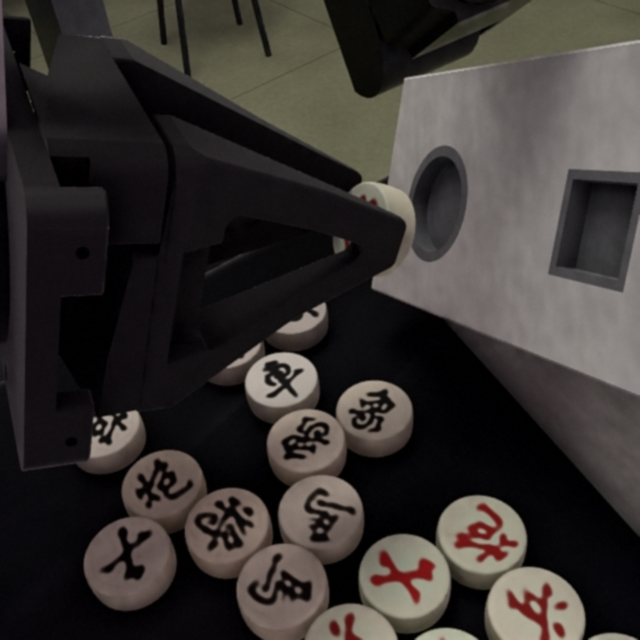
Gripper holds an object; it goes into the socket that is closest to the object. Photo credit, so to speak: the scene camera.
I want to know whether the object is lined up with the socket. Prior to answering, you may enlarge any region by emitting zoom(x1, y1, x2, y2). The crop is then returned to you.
zoom(290, 40, 620, 370)
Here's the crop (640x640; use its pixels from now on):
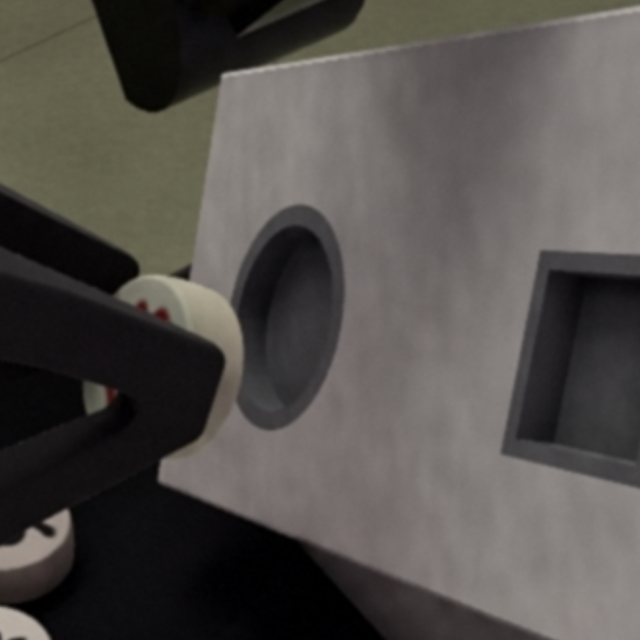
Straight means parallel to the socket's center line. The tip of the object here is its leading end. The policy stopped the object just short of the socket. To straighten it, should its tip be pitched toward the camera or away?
Its tip should be pitched toward the camera.
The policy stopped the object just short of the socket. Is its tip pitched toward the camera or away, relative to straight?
Its tip is pitched away from the camera.
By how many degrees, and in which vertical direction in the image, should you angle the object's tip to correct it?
5° up
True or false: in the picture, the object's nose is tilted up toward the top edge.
False
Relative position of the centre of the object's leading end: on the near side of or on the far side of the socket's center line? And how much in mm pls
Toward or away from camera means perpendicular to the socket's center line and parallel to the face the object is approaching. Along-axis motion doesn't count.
18.6 mm to the near side
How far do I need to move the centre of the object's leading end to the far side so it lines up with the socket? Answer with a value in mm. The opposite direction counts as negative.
18.6
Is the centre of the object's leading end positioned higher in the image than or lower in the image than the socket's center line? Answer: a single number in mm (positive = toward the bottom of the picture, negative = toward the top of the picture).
10.8
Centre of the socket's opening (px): [281, 318]
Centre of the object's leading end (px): [187, 374]
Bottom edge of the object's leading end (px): [168, 459]
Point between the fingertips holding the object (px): [167, 344]
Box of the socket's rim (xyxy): [235, 225, 332, 410]
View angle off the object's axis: 52°
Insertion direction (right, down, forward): [0.92, 0.07, 0.38]
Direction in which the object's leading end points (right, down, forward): [0.82, 0.12, 0.57]
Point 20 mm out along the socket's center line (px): [175, 302]
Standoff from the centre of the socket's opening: 25.3 mm
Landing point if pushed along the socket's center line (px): [329, 392]
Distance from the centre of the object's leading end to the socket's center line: 21.5 mm
